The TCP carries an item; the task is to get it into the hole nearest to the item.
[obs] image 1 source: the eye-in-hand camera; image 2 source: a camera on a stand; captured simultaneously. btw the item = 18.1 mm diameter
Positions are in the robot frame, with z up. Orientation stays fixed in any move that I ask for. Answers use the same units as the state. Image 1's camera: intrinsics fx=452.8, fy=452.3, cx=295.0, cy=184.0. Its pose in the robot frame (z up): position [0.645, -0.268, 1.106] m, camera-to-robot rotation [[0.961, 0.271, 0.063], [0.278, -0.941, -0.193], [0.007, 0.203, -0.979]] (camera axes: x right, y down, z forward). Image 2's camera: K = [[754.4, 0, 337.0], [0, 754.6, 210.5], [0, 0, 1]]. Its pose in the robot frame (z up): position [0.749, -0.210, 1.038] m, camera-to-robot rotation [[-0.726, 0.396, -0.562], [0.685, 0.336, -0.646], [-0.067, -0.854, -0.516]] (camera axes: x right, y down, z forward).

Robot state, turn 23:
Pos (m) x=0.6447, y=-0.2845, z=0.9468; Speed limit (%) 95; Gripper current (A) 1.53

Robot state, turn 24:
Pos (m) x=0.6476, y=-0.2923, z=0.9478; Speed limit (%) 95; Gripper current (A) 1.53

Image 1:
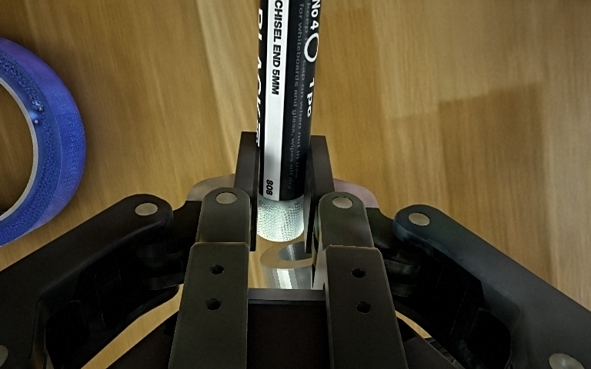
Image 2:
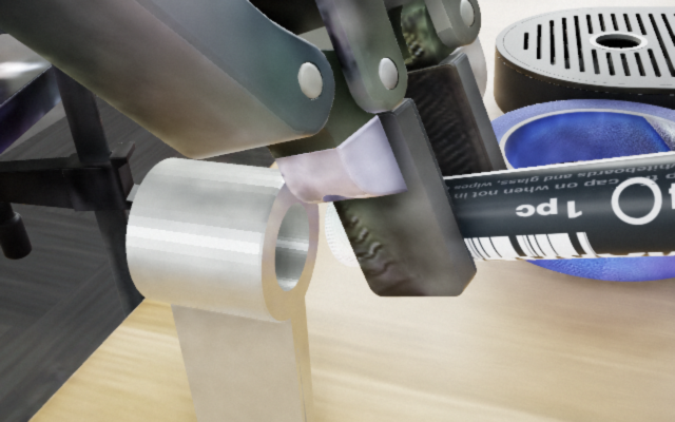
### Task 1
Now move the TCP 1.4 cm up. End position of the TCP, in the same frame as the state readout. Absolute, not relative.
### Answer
x=0.6476, y=-0.2923, z=0.9618
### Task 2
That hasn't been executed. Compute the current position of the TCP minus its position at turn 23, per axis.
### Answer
x=0.0029, y=-0.0078, z=0.0010
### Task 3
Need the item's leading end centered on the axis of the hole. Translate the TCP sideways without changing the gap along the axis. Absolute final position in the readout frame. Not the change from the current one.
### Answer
x=0.6537, y=-0.2891, z=0.9449
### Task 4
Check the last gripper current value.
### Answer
1.53 A
